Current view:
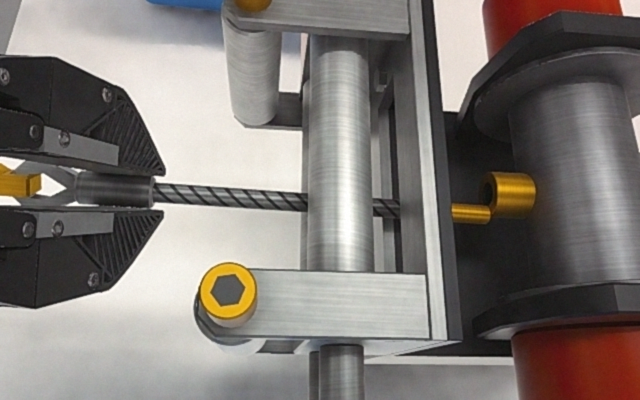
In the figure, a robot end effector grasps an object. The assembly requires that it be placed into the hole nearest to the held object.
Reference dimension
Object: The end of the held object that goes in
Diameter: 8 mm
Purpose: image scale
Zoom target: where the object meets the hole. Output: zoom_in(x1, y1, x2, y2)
zoom_in(440, 160, 540, 260)
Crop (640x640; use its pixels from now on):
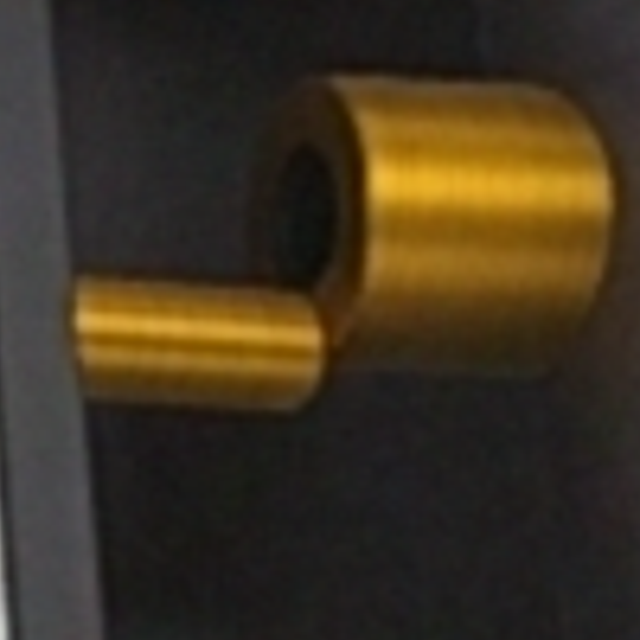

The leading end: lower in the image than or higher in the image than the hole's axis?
lower

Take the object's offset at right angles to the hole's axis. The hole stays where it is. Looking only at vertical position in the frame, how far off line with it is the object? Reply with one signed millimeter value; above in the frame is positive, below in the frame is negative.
-9.0 mm

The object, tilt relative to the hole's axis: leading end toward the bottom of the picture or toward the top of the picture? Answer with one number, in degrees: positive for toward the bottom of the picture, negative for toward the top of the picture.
1.4

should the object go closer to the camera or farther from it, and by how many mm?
farther from the camera, 1.6 mm
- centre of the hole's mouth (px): [304, 221]
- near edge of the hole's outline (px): [334, 221]
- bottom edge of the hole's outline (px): [301, 290]
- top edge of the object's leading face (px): [305, 293]
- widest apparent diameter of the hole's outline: 136 px
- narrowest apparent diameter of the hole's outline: 57 px
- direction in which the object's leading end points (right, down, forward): [0.98, 0.07, 0.17]

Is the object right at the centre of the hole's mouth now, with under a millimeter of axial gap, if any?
yes
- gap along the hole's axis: 0.5 mm
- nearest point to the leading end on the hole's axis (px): [297, 221]
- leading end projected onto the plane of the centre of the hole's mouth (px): [308, 352]
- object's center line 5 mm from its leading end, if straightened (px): [230, 349]
